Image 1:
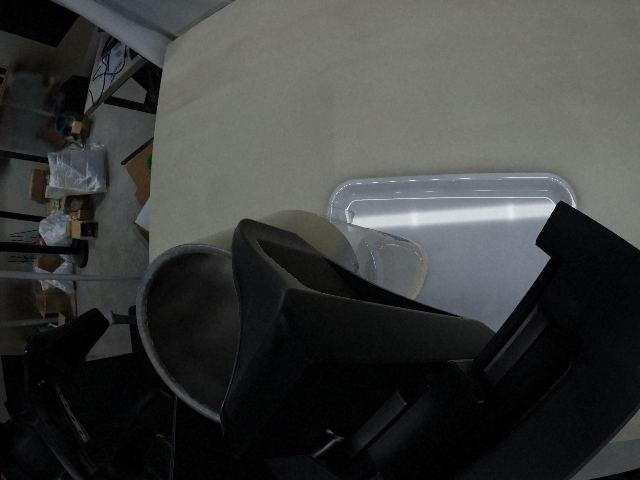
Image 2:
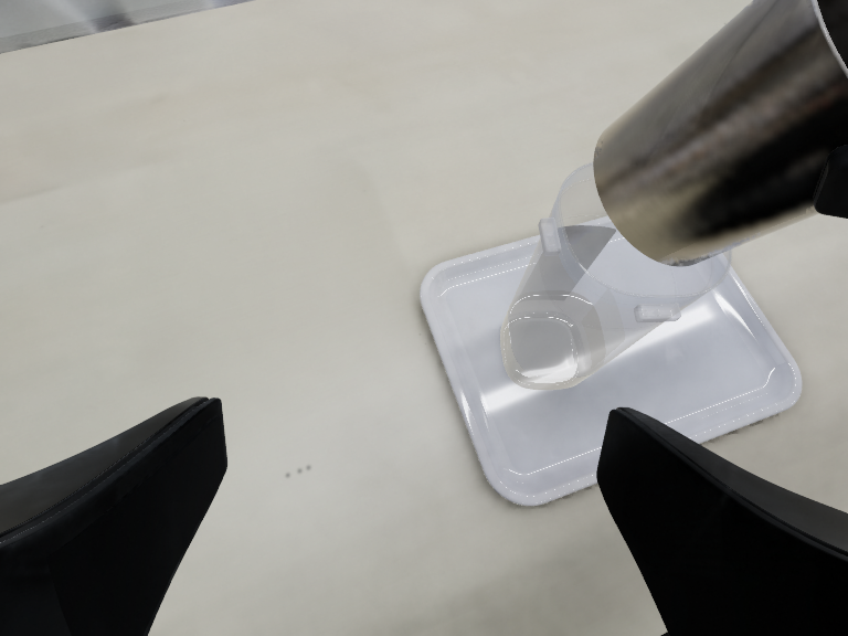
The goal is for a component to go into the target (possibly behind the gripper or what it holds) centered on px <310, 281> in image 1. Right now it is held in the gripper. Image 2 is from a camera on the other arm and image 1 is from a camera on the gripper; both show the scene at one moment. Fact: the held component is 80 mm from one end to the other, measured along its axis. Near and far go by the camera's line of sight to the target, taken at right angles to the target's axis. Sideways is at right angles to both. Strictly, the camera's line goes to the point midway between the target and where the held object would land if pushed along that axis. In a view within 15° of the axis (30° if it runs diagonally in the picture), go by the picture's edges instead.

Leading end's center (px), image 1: (294, 275)
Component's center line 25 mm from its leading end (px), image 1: (276, 291)
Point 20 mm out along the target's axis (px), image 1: (291, 284)
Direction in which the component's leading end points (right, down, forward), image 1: [0.27, -0.21, 0.94]
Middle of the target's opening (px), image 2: (642, 224)
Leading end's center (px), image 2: (660, 189)
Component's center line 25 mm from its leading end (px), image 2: (714, 156)
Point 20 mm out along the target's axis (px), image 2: (665, 196)
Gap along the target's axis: 18.6 mm
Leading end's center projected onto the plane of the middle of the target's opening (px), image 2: (639, 215)
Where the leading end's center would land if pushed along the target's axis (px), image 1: (313, 273)
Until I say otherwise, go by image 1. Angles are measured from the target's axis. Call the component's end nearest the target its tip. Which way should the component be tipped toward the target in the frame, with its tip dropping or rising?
dropping
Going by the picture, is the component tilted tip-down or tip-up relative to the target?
tip-up
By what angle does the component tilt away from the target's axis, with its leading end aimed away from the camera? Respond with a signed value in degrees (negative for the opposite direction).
+11.8
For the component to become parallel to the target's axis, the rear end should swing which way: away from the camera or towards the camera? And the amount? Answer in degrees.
11.8° away
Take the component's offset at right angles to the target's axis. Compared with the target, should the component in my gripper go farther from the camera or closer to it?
It should go farther from the camera.
